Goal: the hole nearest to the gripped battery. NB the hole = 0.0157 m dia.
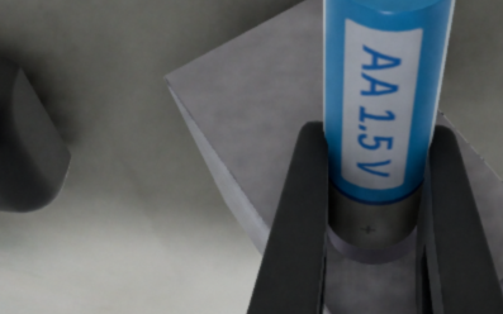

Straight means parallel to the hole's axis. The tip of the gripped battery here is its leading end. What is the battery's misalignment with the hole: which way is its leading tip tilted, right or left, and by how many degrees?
Left, 9.6 degrees
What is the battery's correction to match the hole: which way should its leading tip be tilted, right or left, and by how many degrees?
Right, 9.6 degrees
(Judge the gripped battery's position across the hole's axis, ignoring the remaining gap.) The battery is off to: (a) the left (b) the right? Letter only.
a
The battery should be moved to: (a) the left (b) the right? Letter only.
b
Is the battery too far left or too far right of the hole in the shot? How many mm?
Left, 1 mm
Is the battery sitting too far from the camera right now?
No
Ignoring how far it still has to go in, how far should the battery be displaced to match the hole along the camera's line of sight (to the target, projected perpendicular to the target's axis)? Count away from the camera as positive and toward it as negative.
+2 mm
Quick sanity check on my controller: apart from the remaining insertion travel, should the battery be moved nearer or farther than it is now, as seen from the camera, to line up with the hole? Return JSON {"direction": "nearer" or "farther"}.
{"direction": "farther"}
